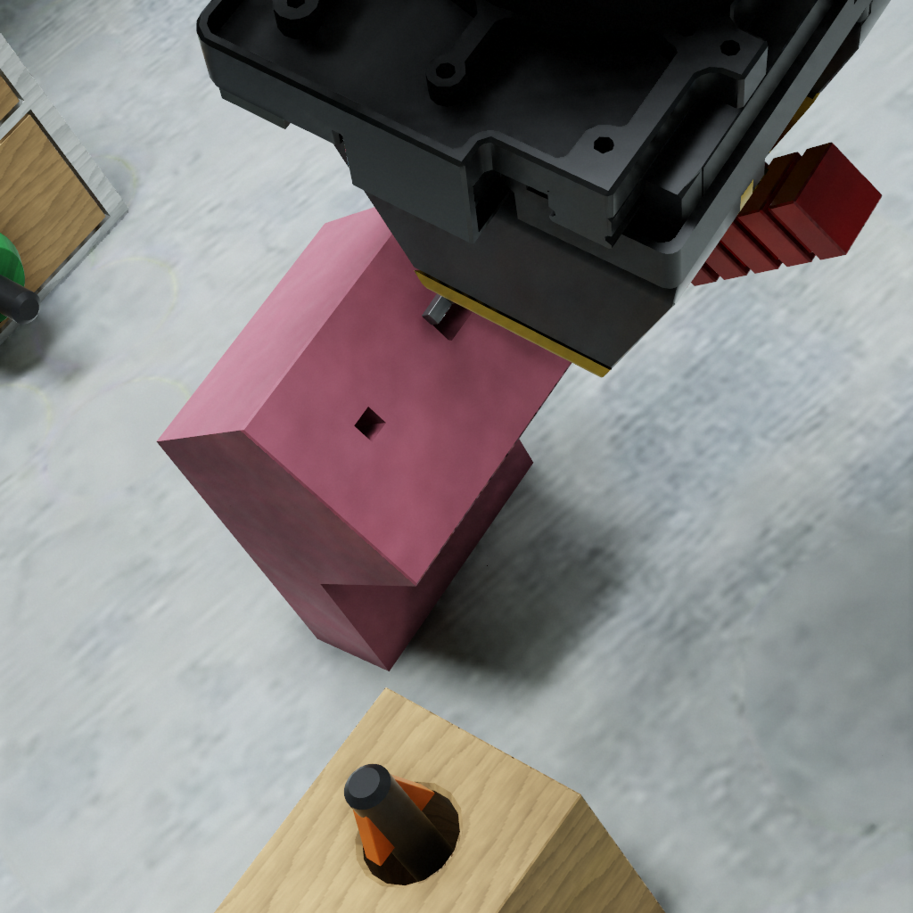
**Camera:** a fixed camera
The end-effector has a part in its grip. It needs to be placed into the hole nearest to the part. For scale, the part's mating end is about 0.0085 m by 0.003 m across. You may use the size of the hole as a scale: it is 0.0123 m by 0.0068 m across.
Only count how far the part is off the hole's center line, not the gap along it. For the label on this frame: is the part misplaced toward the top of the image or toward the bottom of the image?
Top
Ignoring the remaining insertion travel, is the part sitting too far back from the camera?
No.
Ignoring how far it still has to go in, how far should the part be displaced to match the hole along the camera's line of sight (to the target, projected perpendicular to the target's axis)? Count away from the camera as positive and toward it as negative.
+4.1 mm
